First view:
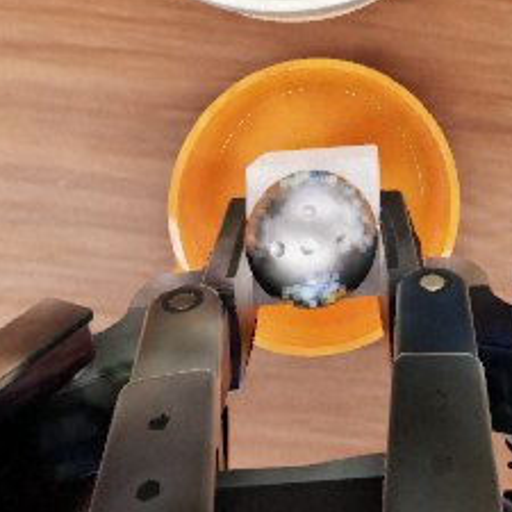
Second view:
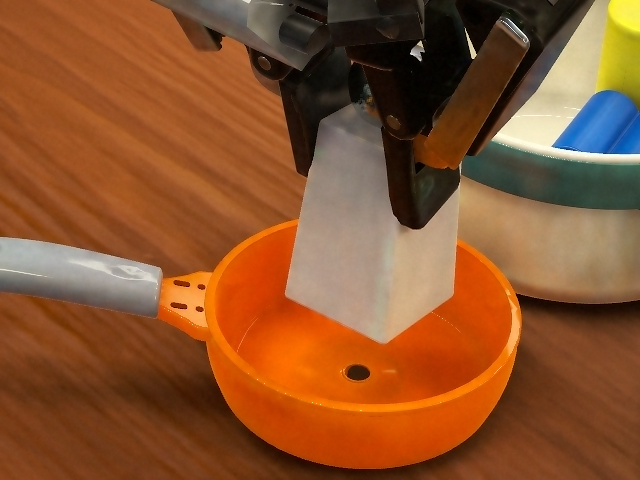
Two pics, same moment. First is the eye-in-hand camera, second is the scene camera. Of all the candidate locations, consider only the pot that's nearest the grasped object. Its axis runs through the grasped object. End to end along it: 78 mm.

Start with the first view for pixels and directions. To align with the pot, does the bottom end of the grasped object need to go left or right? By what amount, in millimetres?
Left, 2.2 mm
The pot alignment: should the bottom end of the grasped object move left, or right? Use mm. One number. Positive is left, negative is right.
2.2
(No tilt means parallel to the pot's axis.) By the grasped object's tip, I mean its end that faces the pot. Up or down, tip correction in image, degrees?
Up 5°
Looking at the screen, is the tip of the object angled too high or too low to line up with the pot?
Too low
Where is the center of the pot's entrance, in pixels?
(316, 203)
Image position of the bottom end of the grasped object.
(323, 207)
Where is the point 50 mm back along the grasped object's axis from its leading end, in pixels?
(316, 226)
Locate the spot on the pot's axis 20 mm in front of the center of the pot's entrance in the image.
(315, 216)
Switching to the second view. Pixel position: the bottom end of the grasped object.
(369, 297)
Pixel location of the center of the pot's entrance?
(363, 307)
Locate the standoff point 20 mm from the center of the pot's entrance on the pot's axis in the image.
(367, 250)
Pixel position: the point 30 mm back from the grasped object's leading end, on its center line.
(381, 205)
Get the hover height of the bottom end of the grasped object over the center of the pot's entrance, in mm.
4.7 mm
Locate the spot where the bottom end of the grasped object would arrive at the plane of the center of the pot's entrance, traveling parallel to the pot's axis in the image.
(368, 310)
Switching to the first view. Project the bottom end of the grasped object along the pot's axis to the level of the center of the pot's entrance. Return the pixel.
(323, 204)
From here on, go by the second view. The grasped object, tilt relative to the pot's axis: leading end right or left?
Left
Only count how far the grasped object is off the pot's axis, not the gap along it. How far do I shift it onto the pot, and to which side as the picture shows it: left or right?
1.5 mm to the left
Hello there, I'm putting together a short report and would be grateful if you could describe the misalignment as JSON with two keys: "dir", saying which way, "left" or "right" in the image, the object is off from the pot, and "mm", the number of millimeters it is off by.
{"dir": "right", "mm": 1.5}
